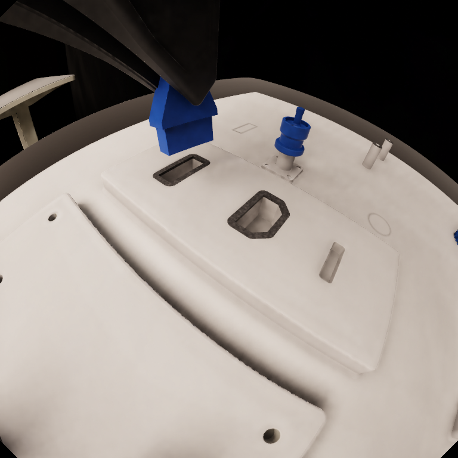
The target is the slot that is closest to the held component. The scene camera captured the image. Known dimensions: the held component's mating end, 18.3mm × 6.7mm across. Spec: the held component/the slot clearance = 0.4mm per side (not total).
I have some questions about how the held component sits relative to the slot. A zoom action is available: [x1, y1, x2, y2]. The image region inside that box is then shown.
[90, 70, 250, 230]
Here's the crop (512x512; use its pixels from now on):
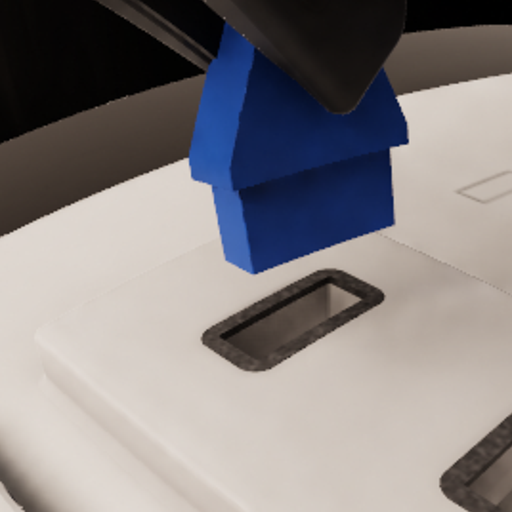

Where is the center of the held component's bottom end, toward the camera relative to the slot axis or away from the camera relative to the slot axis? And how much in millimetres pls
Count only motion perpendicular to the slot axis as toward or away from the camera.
toward, 3.9 mm

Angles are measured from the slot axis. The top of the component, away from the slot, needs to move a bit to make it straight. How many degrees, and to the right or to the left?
7° to the right

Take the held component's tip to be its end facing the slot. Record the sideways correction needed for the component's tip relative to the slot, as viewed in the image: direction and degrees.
Left, 7°

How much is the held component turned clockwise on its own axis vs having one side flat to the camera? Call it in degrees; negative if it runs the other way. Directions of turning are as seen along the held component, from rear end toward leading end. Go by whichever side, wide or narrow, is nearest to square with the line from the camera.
-30

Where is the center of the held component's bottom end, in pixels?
(311, 240)

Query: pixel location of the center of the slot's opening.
(296, 314)

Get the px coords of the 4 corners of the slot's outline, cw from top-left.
(216, 336), (329, 275), (370, 295), (257, 361)

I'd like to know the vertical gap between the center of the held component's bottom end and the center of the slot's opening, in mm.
12.5 mm

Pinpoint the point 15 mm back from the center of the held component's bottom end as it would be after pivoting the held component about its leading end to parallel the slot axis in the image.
(314, 112)

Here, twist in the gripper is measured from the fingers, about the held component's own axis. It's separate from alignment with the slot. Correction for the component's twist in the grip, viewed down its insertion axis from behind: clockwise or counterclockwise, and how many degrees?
Counterclockwise 7°

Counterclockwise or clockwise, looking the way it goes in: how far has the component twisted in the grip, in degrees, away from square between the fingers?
clockwise, 7 degrees

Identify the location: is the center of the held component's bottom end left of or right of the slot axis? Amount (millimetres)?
right, 1.9 mm

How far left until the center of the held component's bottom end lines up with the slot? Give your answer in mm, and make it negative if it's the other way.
1.9

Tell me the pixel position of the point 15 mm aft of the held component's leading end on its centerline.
(296, 109)

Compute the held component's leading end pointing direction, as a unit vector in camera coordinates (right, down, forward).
[0.03, 0.73, 0.68]

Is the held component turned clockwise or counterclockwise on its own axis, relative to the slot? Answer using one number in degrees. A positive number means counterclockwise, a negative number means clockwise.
-11

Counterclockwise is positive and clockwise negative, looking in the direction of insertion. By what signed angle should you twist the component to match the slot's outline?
+11°

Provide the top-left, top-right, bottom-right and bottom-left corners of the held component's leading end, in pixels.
(224, 260), (360, 213), (395, 224), (253, 275)

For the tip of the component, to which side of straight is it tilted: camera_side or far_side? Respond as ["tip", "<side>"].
["tip", "camera_side"]

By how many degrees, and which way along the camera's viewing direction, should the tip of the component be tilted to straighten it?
8° away from the camera

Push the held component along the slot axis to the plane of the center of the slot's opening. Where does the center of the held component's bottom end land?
(311, 331)
